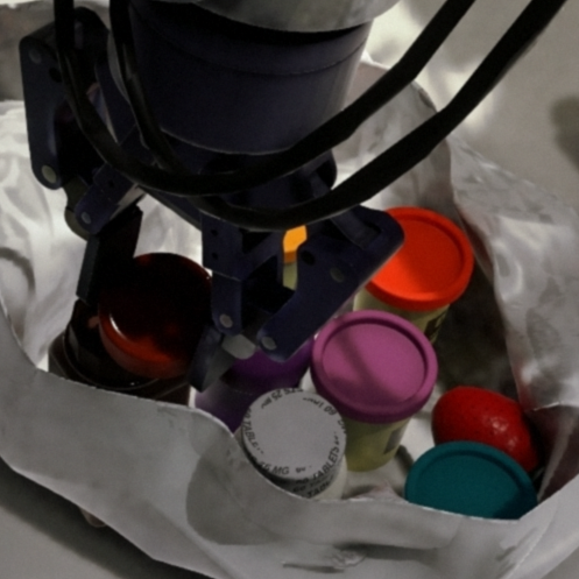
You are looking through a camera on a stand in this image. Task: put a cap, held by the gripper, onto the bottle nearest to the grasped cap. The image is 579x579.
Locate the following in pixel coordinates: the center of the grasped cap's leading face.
(160, 322)
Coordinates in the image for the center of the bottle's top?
(122, 320)
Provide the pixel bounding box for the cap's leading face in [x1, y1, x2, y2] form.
[99, 269, 221, 378]
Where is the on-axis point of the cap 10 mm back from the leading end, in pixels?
(160, 310)
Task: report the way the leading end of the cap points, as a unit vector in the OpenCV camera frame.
[-0.01, 0.50, 0.87]
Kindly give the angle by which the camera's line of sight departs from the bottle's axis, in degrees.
36 degrees
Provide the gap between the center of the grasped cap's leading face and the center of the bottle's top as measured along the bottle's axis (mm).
7.1 mm
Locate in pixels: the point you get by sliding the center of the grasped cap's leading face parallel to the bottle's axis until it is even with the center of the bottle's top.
(159, 334)
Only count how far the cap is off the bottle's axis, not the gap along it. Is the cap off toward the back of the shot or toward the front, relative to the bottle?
Toward the front
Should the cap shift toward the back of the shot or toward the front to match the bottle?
Toward the back
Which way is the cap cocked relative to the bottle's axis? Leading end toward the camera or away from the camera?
Away
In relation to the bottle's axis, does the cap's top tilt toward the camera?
Yes
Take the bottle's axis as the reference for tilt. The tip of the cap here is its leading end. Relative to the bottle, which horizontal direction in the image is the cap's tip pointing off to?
Right
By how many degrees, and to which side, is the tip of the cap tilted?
4° to the right
